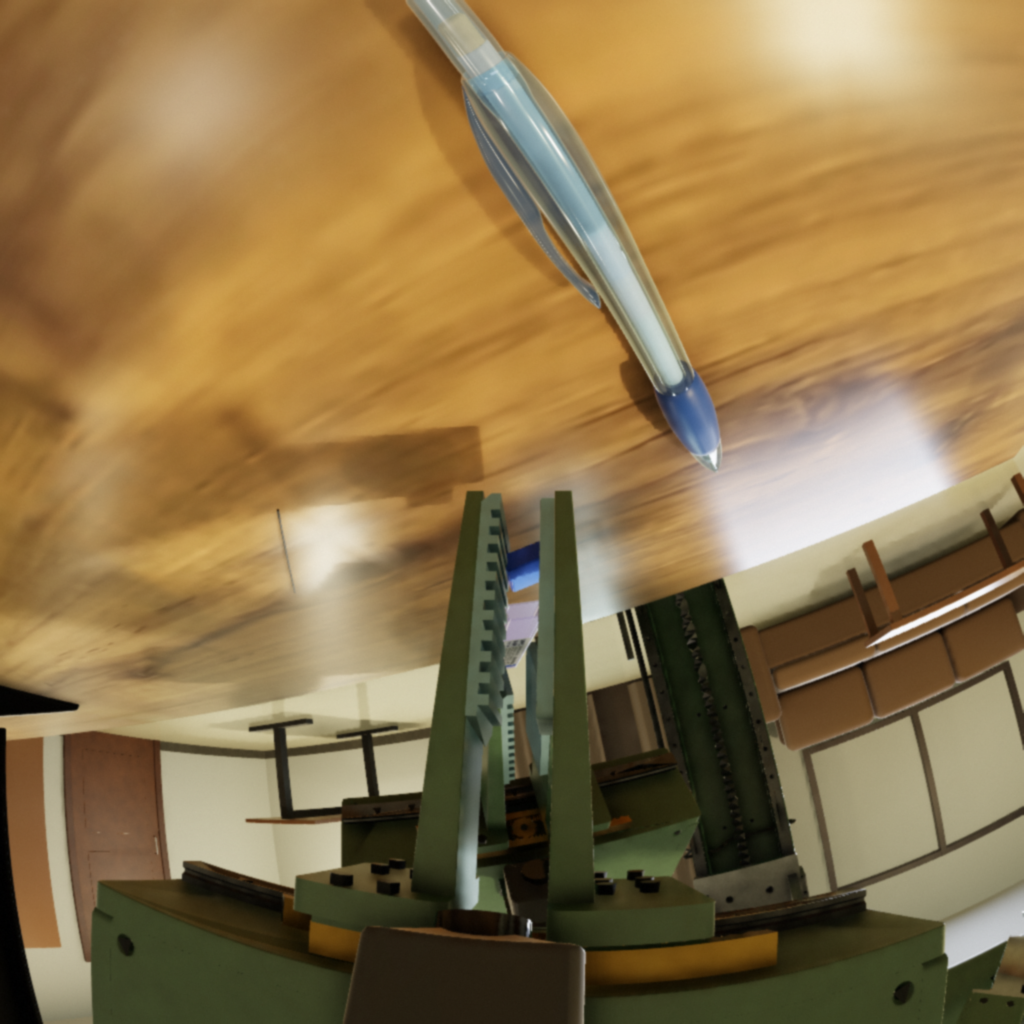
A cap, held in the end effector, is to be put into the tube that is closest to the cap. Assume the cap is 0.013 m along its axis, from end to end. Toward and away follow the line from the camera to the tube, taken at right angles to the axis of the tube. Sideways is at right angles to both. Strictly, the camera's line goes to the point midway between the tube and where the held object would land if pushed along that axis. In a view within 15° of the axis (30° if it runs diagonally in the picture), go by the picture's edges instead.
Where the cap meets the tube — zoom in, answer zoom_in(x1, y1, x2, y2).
zoom_in(470, 530, 570, 630)
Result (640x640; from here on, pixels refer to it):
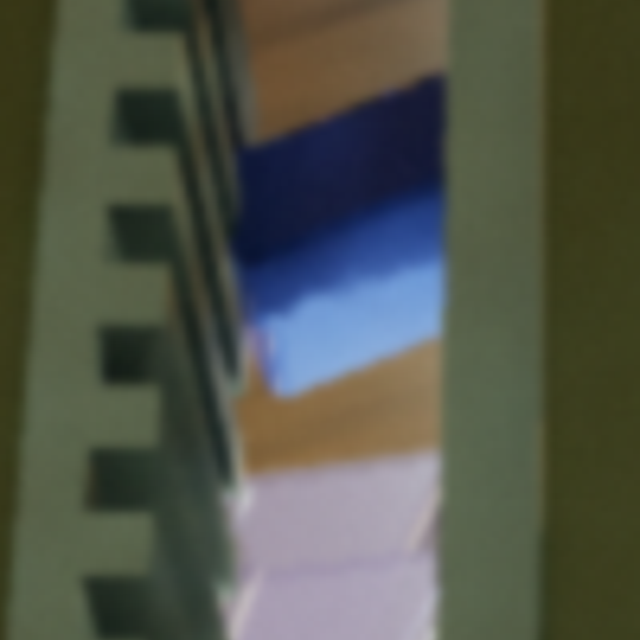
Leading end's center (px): (366,326)
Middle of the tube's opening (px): (357,515)
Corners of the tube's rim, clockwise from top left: (236,487), (461,457), (478,542), (251,573)
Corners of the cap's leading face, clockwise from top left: (241,335), (455,248), (491,317), (276,406)
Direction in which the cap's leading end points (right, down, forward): [0.08, 0.58, 0.81]
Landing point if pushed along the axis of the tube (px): (346,383)
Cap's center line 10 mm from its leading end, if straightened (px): (401,232)
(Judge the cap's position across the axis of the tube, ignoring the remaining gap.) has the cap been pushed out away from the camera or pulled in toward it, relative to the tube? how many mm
pushed out away from the camera, 5.2 mm
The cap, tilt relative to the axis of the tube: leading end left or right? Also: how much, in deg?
12 deg right
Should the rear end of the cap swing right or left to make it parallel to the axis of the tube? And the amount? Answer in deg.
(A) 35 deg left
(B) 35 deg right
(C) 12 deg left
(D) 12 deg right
D
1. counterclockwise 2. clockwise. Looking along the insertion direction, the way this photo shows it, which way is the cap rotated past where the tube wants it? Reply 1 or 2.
1
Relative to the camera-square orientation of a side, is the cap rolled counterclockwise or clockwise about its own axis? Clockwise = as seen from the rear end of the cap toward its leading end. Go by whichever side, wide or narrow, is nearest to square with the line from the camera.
Counterclockwise
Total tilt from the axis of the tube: 13 deg
